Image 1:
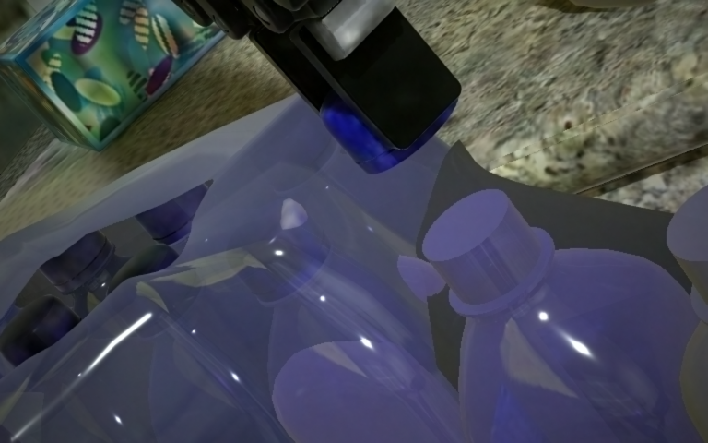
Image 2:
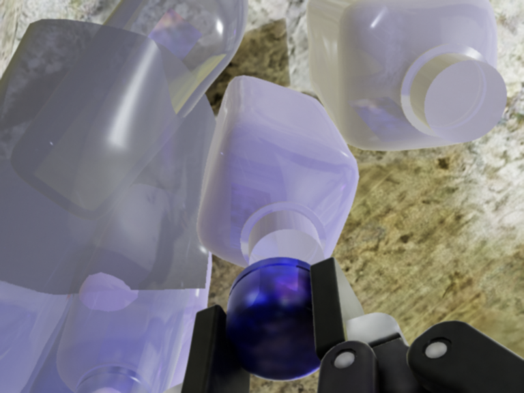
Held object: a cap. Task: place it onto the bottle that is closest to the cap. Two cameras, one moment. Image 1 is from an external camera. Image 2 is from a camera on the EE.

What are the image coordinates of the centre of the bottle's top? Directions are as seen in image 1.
(464, 224)
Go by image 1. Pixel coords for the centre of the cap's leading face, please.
(410, 130)
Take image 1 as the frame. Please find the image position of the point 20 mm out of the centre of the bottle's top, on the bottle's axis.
(420, 167)
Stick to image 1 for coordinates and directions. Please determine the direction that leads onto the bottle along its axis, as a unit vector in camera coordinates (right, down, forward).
[0.58, 0.71, 0.40]
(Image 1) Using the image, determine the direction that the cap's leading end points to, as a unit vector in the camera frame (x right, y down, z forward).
[0.65, 0.69, 0.33]
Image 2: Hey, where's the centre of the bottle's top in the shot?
(287, 263)
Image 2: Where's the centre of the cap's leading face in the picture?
(280, 300)
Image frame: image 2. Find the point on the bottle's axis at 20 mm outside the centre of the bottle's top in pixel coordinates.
(291, 294)
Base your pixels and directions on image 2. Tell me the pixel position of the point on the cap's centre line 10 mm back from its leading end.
(280, 322)
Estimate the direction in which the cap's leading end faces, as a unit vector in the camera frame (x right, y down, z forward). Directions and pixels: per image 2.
[0.02, -0.45, 0.89]
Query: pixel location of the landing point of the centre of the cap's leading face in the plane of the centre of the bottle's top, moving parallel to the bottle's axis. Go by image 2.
(275, 256)
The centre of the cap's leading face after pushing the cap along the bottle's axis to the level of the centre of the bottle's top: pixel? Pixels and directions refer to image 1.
(471, 211)
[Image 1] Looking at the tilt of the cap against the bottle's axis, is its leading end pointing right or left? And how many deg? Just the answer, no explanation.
4 degrees right
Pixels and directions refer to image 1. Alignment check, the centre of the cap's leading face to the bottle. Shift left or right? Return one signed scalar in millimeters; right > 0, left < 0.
-3.5
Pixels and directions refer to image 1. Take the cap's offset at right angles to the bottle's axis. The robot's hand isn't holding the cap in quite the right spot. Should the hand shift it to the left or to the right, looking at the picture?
It should shift it to the left.
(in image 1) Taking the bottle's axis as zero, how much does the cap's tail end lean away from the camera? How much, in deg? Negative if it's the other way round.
4
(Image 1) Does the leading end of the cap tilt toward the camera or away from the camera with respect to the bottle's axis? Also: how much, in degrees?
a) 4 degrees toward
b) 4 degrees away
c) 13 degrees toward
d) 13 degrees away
a
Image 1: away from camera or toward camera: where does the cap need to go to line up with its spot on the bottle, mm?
toward camera, 3.4 mm
